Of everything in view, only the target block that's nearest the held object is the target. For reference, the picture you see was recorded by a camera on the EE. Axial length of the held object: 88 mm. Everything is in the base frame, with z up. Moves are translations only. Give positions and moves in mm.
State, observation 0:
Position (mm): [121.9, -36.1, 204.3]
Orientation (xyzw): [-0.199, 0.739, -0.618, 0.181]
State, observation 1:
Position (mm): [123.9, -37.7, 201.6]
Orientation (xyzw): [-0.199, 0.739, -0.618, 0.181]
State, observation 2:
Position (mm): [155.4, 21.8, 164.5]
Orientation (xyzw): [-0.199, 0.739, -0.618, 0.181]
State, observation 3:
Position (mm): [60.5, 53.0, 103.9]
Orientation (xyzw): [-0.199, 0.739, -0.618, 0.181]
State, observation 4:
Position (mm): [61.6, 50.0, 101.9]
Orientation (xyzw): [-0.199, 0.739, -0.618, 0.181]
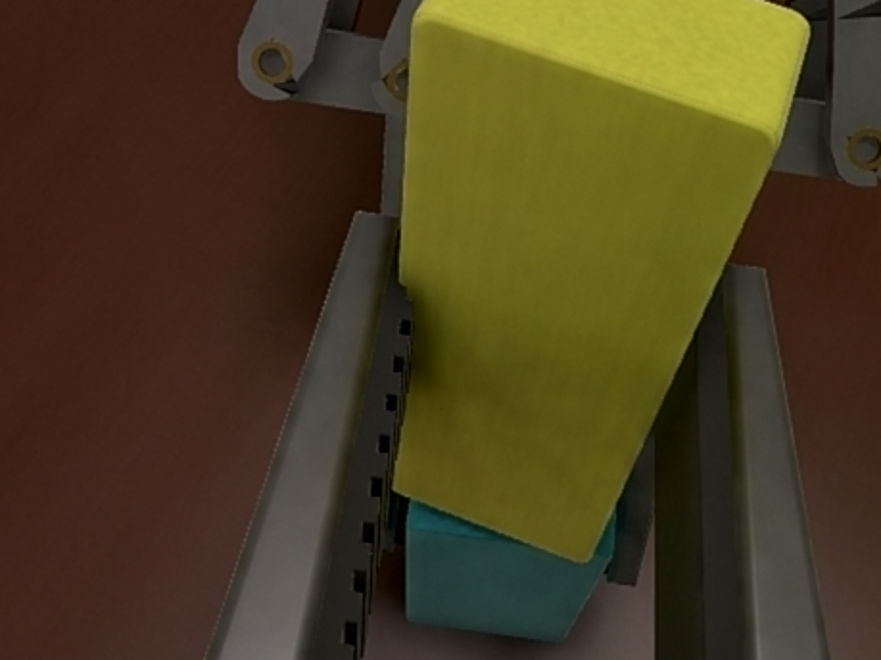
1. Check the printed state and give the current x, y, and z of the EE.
[61.6, 50.0, 101.9]
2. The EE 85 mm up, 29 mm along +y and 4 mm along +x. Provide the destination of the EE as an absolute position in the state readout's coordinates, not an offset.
[65.6, 79.0, 186.9]
